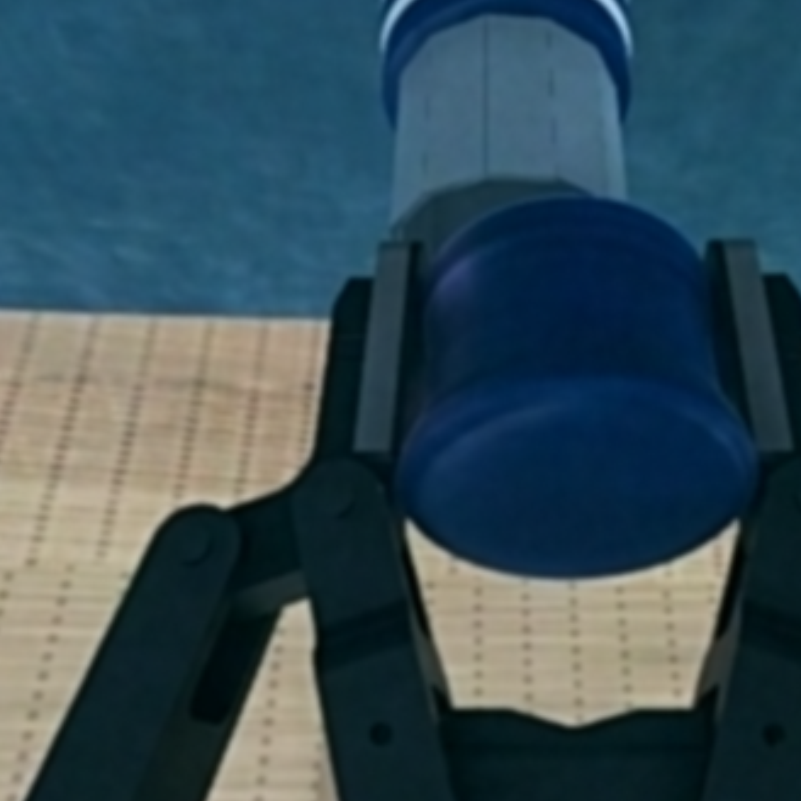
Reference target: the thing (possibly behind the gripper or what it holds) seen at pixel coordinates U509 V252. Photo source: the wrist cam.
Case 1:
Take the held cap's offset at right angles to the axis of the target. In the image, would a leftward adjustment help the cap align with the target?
Yes
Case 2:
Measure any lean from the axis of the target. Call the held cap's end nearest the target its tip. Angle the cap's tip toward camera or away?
toward
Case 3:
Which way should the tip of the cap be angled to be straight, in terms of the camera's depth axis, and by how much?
Toward the camera, 11.2°
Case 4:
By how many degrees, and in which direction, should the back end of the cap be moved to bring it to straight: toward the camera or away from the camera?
11.2°, away from the camera
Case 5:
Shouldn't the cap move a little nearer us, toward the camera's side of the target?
Yes
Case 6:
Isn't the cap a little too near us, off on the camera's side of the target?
No
